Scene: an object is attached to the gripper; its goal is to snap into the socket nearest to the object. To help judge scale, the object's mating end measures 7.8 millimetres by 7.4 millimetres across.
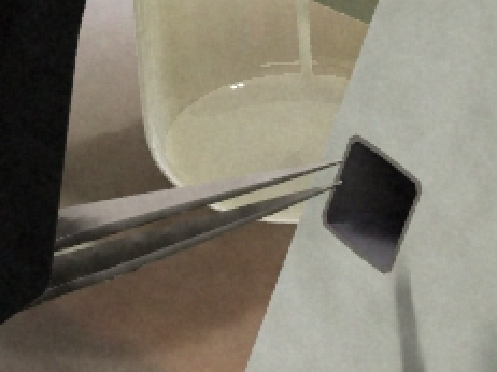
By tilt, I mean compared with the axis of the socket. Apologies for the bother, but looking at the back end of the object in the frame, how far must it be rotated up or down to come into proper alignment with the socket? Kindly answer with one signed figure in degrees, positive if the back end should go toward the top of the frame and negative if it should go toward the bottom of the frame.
+12°
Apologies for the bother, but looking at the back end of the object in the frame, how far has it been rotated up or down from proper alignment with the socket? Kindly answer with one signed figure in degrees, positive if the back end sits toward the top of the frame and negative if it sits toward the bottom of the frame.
-12°
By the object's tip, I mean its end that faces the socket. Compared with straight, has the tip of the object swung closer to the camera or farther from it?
closer
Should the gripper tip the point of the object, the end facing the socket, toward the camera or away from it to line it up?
Away from it
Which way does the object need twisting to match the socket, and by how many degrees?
Clockwise, 12°
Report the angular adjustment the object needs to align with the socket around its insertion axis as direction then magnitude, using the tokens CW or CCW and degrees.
CW 12
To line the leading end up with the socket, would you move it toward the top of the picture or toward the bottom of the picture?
down
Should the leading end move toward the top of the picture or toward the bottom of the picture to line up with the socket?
down
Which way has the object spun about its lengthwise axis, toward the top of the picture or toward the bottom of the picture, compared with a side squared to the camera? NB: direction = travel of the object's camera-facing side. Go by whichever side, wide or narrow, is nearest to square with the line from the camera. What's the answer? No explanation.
down
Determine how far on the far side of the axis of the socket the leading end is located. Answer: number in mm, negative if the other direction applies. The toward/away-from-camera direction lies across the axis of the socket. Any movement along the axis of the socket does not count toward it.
-2.1
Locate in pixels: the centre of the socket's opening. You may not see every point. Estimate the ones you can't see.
(370, 204)
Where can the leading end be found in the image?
(341, 172)
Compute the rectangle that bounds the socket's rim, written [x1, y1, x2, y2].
[323, 136, 420, 272]
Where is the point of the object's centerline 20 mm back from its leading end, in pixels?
(215, 208)
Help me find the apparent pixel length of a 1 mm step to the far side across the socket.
5.4
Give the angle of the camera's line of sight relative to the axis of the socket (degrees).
45 deg
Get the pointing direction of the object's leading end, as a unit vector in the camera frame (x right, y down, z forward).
[0.74, -0.27, 0.61]
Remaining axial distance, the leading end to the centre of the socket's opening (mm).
7.2 mm
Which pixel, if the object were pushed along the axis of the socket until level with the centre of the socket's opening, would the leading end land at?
(380, 171)
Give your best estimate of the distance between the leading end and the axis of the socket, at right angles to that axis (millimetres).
4.7 mm
